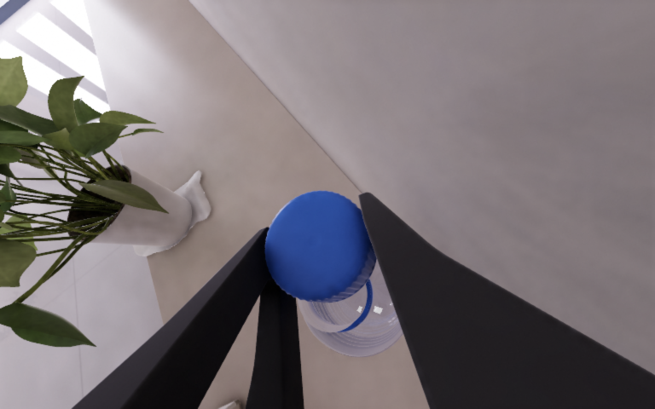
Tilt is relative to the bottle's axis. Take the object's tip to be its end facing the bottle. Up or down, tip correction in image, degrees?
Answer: Up 3°
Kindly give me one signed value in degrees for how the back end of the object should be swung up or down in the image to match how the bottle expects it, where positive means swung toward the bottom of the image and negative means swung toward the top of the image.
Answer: +3°
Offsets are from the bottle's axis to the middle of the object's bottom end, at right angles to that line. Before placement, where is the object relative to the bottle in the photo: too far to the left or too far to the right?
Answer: It's too far to the right.
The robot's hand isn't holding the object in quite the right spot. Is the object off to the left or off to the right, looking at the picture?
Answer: It's off to the right.
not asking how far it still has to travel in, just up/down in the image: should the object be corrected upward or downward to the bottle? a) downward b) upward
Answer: a
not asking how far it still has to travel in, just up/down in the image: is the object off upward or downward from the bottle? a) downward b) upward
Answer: b
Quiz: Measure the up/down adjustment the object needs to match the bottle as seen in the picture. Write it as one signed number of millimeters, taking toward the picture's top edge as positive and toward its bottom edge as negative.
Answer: -13 mm
